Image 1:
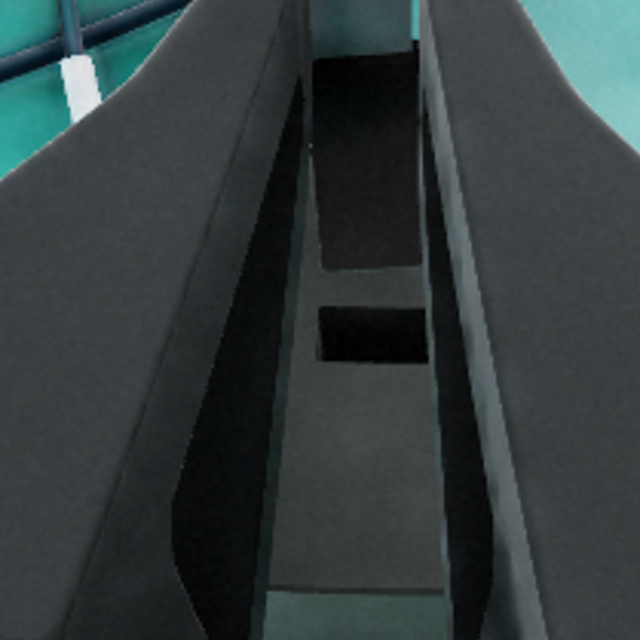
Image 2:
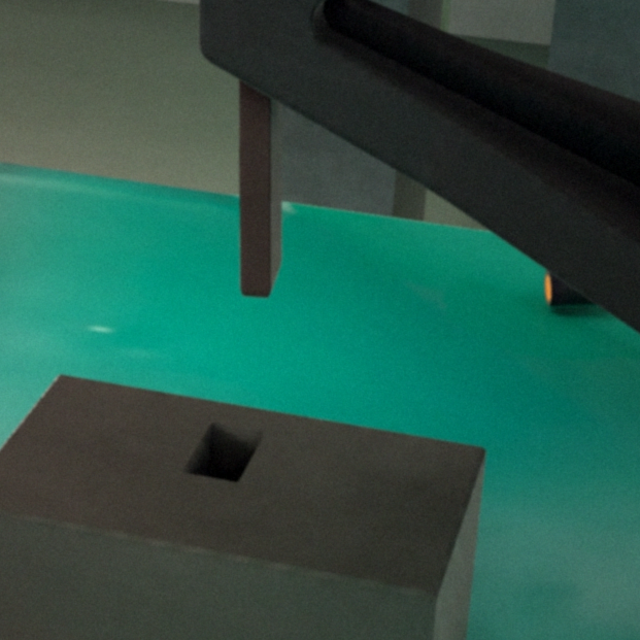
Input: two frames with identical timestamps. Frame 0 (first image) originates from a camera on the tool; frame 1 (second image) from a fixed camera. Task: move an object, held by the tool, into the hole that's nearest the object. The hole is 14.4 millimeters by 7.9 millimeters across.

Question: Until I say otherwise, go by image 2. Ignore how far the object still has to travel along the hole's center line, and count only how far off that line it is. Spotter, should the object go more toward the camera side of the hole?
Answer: No

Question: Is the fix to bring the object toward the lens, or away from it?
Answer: Away from the lens, 1.2 mm.

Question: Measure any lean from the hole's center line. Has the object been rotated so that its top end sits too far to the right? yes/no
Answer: no

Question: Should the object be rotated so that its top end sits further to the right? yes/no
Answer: yes

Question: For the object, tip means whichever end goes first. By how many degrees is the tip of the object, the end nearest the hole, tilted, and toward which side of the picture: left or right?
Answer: 3° to the right

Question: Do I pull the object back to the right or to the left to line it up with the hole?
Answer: left

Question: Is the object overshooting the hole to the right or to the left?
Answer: right

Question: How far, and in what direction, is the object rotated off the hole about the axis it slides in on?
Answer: 6 degrees counterclockwise

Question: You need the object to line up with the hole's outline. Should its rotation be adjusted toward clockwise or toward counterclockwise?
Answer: It should be adjusted toward clockwise.

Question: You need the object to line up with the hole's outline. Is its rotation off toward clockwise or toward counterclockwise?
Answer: It's off toward counterclockwise.
